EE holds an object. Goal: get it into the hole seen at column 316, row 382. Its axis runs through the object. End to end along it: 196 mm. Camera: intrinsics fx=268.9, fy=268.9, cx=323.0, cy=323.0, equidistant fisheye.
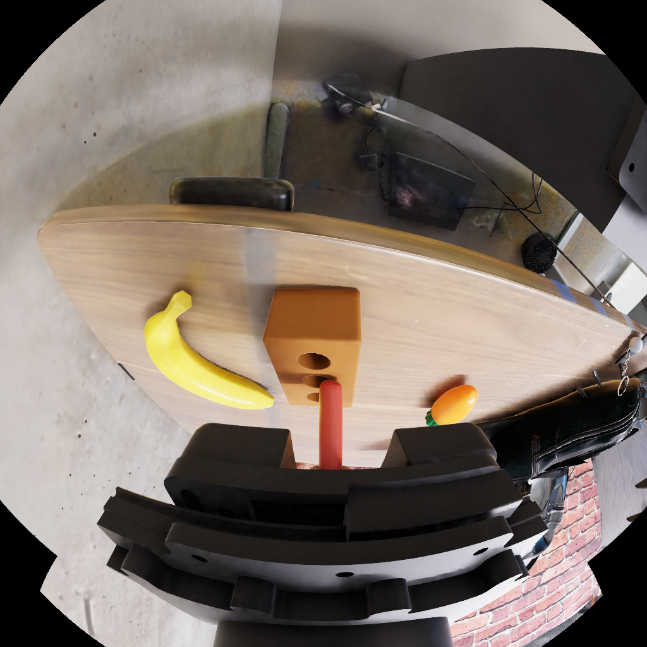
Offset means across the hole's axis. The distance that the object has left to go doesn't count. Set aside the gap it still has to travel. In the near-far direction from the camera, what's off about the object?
It's too near the camera.
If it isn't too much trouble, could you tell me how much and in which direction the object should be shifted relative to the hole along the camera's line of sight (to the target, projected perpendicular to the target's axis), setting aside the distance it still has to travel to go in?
5.5 mm away from the camera
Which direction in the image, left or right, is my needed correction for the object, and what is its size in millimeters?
Left, 9.3 mm
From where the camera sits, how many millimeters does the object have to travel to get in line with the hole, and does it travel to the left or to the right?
9.3 mm, to the left
